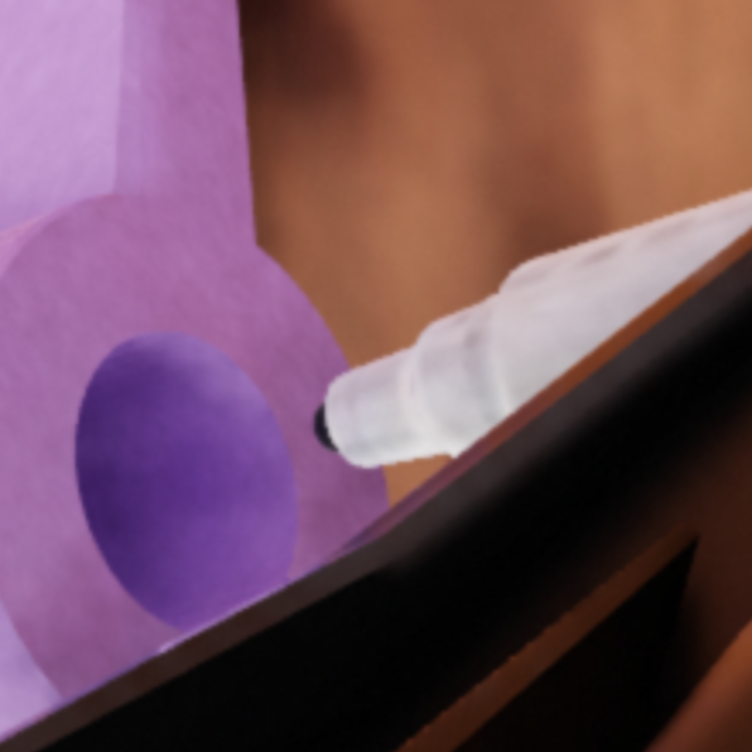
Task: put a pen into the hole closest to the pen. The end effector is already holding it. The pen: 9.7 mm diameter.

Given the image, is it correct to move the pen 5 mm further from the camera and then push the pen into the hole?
No. That move goes the wrong way. Shift the pen 5 mm nearer to the camera. Then slide it straight in.
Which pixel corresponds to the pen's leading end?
(321, 430)
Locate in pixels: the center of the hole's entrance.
(189, 480)
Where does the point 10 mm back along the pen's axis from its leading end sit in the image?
(474, 386)
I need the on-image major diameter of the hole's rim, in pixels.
311 px
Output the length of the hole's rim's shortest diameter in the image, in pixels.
212 px
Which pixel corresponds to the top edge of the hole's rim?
(144, 332)
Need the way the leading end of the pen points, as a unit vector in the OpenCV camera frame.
[-0.69, 0.29, 0.66]
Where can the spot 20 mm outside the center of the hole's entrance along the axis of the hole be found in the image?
(497, 385)
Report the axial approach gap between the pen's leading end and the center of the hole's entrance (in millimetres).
5 mm
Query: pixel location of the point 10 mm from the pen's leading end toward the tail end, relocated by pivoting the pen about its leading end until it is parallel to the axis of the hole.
(473, 382)
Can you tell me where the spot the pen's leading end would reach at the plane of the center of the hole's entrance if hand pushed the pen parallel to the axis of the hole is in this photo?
(254, 451)
